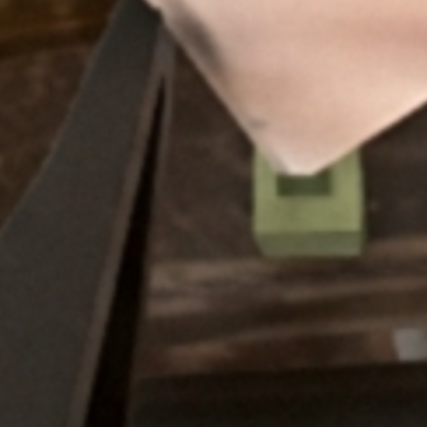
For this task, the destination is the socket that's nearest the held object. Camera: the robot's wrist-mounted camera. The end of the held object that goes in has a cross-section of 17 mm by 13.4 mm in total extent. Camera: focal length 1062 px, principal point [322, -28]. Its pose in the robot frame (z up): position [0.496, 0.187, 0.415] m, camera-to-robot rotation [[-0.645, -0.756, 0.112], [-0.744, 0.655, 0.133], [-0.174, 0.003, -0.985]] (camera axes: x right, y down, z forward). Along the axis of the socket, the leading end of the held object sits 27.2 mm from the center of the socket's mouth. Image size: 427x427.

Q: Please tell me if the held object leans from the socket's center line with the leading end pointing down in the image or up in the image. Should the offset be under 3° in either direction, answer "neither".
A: Up
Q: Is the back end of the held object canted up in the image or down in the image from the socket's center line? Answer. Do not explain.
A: Down
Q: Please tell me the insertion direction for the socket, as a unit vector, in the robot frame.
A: [-0.20, 0.36, -0.91]
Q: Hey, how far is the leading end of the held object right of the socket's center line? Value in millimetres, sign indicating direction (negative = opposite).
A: -1
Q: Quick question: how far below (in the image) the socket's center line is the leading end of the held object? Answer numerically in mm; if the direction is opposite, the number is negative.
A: 0
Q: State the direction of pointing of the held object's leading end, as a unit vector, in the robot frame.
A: [-0.08, 0.37, -0.93]
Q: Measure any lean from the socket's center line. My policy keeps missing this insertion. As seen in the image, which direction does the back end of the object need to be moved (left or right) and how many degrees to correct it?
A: Left, 5 degrees
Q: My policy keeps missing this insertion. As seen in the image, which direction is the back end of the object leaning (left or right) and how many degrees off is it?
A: Right, 5 degrees
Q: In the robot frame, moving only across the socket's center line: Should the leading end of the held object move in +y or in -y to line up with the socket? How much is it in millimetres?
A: -y, 1 mm
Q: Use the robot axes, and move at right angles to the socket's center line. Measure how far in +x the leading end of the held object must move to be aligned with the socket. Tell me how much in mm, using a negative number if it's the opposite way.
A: 0
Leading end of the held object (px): [296, 138]
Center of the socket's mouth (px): [303, 162]
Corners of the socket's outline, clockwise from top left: [276, 129], [330, 128], [331, 195], [276, 196]
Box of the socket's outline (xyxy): [276, 128, 331, 196]
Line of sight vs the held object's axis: 9°
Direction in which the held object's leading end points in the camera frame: [-0.06, 0.30, 0.95]
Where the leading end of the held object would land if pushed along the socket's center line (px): [300, 163]
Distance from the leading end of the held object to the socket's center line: 1 mm
